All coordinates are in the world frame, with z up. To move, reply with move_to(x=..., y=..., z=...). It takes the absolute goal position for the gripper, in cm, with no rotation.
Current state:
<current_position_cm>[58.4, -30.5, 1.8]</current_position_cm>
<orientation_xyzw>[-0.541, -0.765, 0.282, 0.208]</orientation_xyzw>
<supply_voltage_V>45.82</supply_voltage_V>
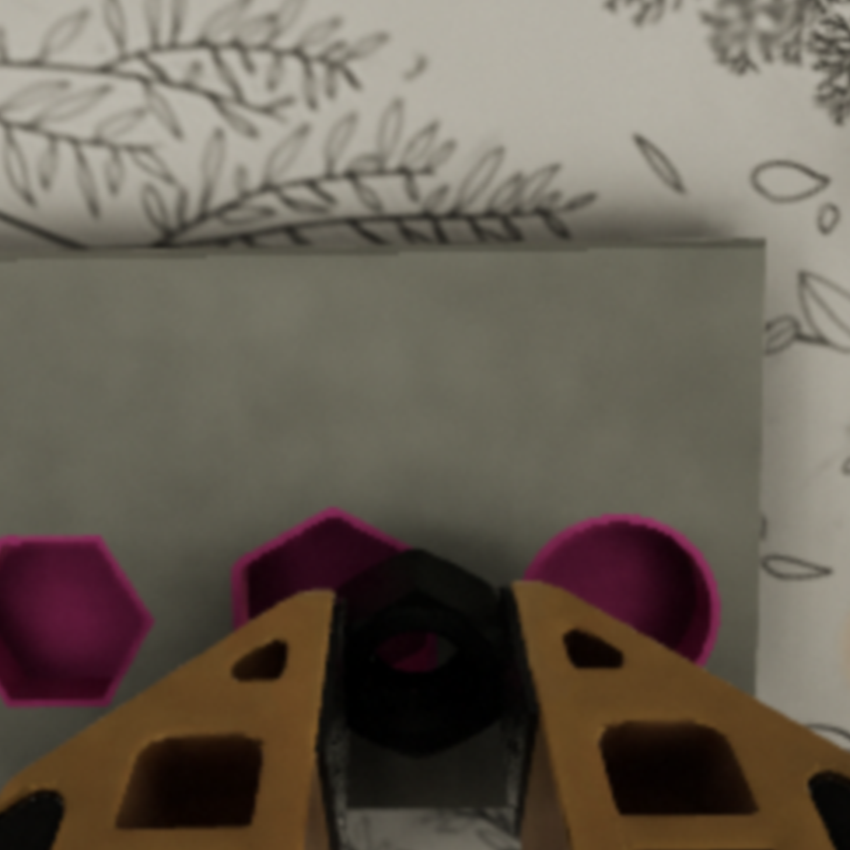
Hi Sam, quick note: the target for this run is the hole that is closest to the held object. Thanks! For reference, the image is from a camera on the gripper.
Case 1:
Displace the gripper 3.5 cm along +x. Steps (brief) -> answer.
Now at [58.4, -30.5, 1.8]
Move by [3.5, 0.0, 0.0]
x: 58.4 + 3.5 = 61.9
y: -30.5 + 0.0 = -30.5
z: 1.8 + 0.0 = 1.8
Answer: move_to(x=61.9, y=-30.5, z=1.8)
